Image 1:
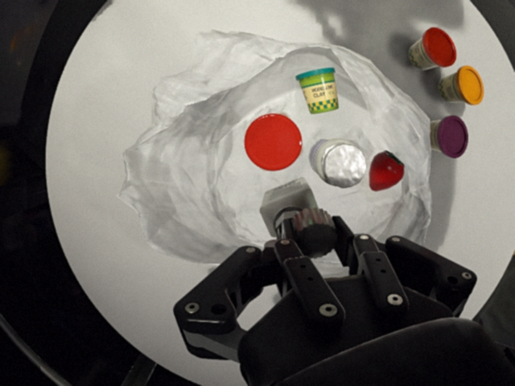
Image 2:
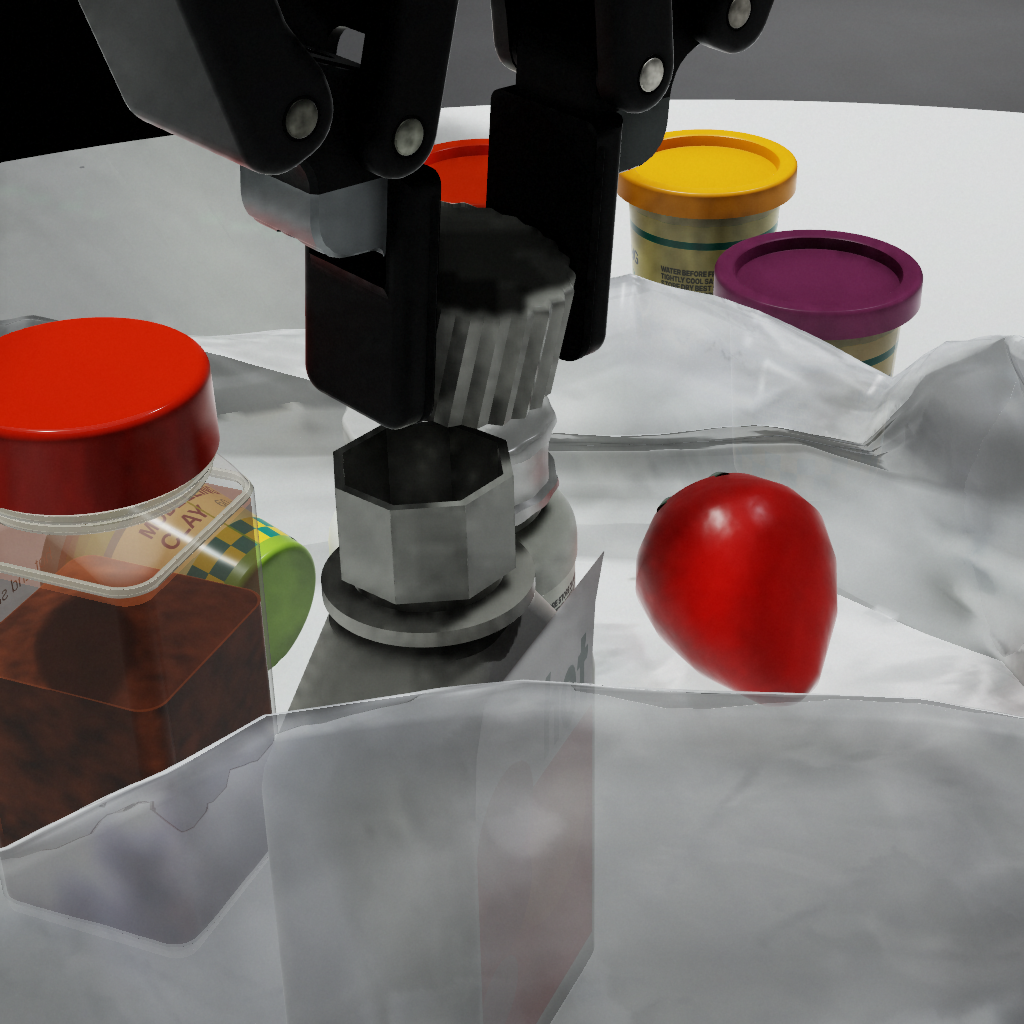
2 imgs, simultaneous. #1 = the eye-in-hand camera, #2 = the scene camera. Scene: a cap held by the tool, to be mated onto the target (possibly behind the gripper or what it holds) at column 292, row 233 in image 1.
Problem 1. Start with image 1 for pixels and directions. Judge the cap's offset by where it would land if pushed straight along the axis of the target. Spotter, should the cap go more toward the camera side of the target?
No

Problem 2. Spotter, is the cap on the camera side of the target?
Yes

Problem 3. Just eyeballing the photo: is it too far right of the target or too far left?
It's too far right.

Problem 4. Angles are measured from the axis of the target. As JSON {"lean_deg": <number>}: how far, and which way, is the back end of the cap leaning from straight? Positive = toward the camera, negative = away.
{"lean_deg": -13.9}

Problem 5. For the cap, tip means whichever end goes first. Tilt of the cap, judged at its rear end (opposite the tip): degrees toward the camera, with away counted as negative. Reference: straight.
-13.9°

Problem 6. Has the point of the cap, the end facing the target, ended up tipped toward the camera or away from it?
Toward the camera
